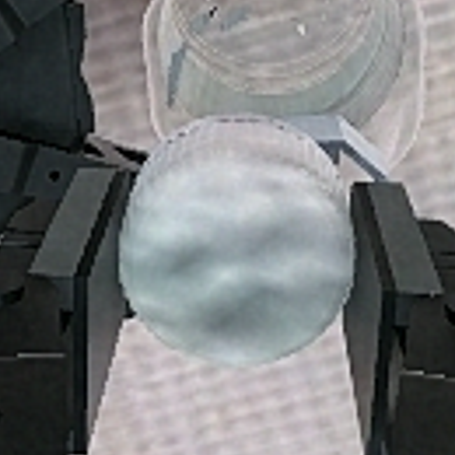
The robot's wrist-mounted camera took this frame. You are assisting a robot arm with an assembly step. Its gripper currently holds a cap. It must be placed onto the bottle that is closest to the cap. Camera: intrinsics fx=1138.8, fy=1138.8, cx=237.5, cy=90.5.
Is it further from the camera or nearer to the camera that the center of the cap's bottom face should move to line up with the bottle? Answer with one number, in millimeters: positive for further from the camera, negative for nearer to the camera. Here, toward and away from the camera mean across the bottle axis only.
4

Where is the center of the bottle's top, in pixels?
(312, 218)

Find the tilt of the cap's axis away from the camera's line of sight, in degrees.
23

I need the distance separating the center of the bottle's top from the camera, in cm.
17.2 cm

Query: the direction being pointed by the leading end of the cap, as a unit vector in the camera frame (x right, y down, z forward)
[0.02, -0.29, 0.96]

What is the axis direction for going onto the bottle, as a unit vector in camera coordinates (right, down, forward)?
[0.00, -0.28, 0.96]

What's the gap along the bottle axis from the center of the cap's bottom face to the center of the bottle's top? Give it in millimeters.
6 mm

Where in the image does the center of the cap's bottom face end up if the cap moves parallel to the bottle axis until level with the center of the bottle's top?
(238, 200)
